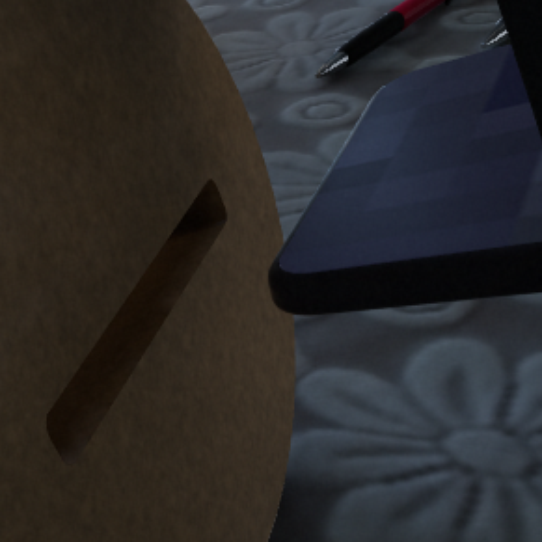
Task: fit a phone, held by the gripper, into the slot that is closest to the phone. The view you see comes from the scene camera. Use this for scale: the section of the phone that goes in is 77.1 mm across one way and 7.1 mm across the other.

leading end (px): (325, 186)
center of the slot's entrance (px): (148, 305)
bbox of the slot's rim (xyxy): [49, 179, 225, 466]
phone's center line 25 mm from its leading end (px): (503, 150)
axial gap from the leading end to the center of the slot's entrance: 23.5 mm
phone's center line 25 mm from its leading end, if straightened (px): (501, 133)
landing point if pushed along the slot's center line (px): (198, 225)

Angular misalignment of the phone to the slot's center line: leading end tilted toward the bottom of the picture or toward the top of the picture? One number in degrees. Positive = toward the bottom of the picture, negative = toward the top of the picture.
-6

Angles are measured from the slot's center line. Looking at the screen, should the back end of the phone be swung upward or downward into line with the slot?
upward

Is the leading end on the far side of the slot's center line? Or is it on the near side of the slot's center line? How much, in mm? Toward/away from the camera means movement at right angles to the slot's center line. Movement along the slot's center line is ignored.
far side, 24.4 mm

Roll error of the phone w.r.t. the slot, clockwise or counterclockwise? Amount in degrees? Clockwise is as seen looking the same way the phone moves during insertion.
clockwise, 1 degree

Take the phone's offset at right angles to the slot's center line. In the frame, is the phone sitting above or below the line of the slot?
Above

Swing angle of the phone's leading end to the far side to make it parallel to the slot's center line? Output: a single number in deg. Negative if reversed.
1
